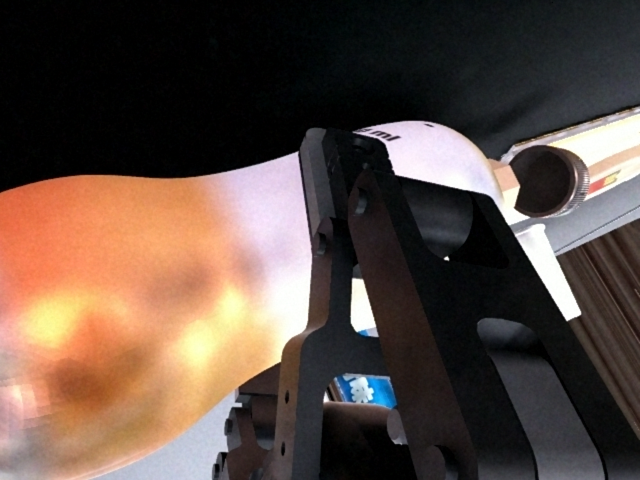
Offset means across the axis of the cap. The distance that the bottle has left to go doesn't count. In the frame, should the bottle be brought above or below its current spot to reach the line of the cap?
Above
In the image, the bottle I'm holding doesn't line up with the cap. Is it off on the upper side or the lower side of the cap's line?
lower
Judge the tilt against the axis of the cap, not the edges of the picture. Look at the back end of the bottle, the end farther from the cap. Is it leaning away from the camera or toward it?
Away
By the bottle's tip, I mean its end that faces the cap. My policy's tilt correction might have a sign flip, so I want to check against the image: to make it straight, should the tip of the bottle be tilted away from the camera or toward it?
The tip should be tilted away from the camera.
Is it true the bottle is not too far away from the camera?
No
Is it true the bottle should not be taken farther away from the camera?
Yes
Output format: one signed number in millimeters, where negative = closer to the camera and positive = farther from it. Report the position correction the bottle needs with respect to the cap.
-16.5
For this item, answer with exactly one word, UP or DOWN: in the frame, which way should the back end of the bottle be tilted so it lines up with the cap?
UP
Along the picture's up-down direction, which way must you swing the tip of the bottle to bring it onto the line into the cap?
Downward
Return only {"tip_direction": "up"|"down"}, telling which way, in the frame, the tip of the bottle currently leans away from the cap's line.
{"tip_direction": "up"}
